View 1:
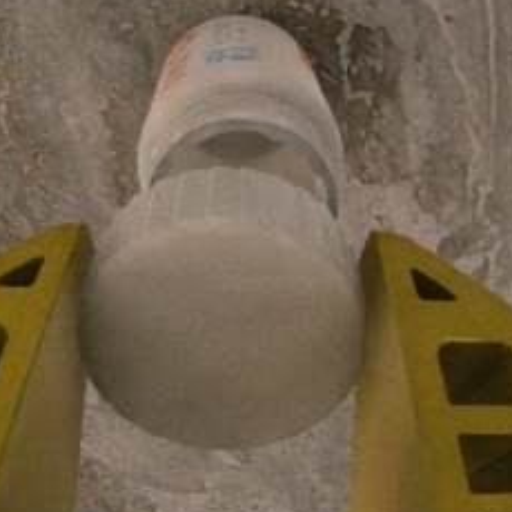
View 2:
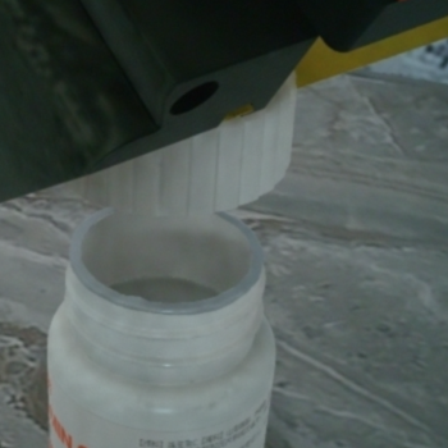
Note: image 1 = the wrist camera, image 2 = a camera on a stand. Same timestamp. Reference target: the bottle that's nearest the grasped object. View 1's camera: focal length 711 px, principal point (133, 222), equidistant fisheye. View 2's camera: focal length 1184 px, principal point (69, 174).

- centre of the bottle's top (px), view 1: (242, 211)
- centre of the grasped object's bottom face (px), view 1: (224, 289)
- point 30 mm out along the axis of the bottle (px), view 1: (244, 303)
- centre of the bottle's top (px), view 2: (165, 249)
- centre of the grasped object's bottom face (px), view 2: (166, 148)
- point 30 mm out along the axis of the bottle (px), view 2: (173, 104)
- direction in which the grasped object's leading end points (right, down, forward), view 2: [0.01, 0.84, 0.54]
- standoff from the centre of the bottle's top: 23.3 mm
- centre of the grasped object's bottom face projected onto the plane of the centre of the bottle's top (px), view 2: (160, 260)
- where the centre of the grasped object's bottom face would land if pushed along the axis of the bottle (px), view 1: (226, 220)

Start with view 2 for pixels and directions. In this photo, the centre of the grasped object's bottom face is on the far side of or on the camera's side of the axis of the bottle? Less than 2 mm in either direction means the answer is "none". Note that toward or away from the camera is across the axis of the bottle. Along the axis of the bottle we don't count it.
camera's side

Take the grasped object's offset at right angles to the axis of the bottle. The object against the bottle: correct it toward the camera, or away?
away

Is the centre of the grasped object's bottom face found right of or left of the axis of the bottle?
left

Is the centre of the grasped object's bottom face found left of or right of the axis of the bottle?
left

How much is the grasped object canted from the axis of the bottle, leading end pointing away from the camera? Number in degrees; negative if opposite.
1

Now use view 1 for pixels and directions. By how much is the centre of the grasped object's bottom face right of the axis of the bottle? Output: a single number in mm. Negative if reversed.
-2.9

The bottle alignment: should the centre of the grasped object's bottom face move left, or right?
right

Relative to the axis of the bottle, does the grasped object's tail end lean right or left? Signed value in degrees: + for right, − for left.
-1

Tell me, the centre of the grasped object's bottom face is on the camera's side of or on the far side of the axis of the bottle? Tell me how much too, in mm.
1.9 mm to the far side
